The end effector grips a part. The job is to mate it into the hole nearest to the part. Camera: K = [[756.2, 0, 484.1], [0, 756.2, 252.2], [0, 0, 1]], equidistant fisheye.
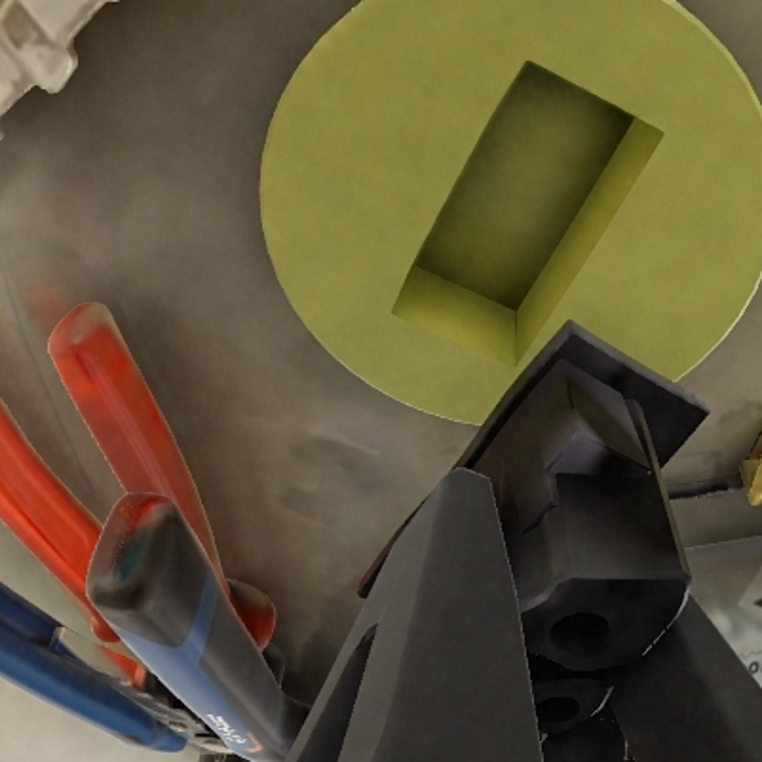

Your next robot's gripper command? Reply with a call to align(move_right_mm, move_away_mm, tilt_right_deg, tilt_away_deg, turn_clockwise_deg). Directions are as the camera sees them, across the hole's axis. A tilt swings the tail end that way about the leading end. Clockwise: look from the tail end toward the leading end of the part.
align(-0.7, -13.5, -6, 8, -7)

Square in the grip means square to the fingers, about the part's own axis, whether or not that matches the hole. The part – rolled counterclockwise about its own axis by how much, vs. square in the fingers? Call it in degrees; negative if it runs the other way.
-7
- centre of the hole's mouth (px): x=519, y=228
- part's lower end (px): x=522, y=500
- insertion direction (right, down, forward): [0.05, -0.47, 0.88]
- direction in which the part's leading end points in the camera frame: [-0.06, -0.35, 0.93]
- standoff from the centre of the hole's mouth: 37.7 mm
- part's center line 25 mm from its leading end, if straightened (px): x=519, y=707
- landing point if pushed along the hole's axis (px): x=523, y=310
